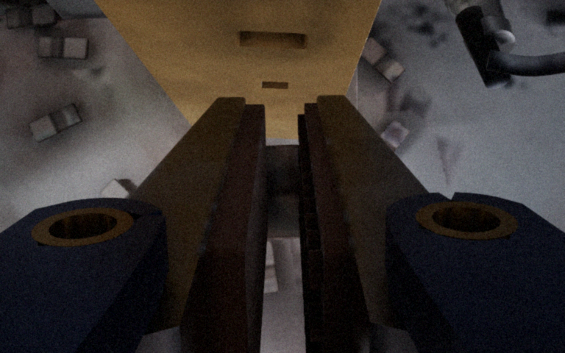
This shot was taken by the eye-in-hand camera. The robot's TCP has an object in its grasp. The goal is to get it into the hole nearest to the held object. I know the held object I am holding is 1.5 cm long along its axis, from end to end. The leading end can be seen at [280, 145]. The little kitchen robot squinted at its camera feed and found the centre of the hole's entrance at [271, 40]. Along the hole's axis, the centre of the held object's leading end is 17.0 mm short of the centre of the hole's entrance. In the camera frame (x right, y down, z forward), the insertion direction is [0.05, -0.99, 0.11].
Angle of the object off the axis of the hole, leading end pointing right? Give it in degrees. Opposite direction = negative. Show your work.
Leading end at [280, 145]
10 mm back along its center line: [282, 206]
If it were straight, that would be at [277, 206]
The difference has a component of 5.1 px right
At about 6.11 px/mm, that's 5.1 / 6.11 = 0.8 mm
Its back end leans asin(0.8 / 10) = 5° that way, so its leading end points left
Final answer: -5
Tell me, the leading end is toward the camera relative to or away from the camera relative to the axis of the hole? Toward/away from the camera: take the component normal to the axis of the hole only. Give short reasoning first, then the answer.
Leading end at [280, 145], hole at [271, 40]
Gap along the axis ≈ 17.0 mm
Pushed straight in, it lands at [285, 46]
Its miss has a component of 5.5 px away from the camera
Scale that way ≈ 1.91 px/mm
Offset = 5.5 / 1.91 = 2.9 mm
Final answer: Away
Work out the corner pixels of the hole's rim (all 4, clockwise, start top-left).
[231, 30], [309, 33], [308, 49], [235, 46]
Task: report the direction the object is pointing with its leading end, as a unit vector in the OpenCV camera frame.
[-0.04, -0.99, 0.13]
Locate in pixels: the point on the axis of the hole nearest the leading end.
[266, 142]
